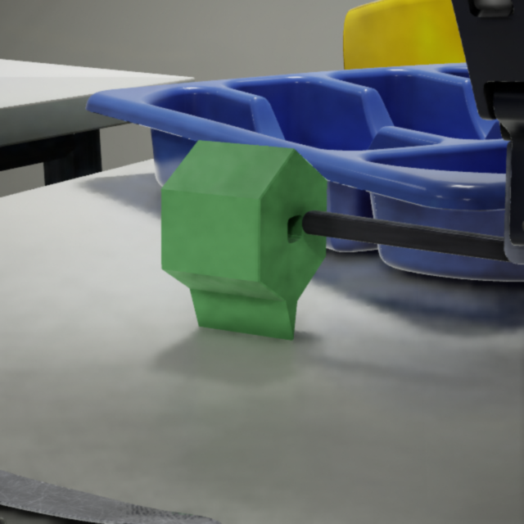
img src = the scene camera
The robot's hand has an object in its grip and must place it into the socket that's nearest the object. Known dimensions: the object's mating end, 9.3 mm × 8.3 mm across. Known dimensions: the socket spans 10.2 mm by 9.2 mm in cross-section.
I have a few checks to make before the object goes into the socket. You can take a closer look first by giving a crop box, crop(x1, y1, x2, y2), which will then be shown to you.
crop(270, 160, 420, 310)
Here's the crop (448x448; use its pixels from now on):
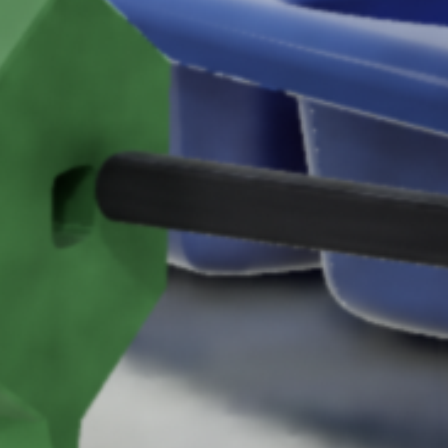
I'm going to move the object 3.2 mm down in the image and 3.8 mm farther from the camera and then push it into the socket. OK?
No. That move goes the wrong way. Swing the object's back end 2° up in the image, pivoting on its leading end. Roll it 6° counterclockwise, as seen from its back end. Shift the object 3.2 mm down in the image and 3.8 mm closer to the camera. Then slide it straight in.
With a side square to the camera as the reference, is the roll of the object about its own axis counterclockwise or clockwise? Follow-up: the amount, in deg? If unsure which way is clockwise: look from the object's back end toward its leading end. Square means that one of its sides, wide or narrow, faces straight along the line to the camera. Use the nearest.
counterclockwise, 7°
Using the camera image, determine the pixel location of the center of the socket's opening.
(73, 206)
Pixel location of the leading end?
(108, 183)
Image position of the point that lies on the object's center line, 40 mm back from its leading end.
(423, 230)
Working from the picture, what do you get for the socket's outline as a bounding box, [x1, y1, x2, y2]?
[51, 164, 94, 248]
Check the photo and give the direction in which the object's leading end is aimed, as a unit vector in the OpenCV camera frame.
[-0.87, -0.15, 0.47]
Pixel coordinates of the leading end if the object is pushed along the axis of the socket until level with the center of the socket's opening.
(91, 181)
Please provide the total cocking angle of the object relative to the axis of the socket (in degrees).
2°
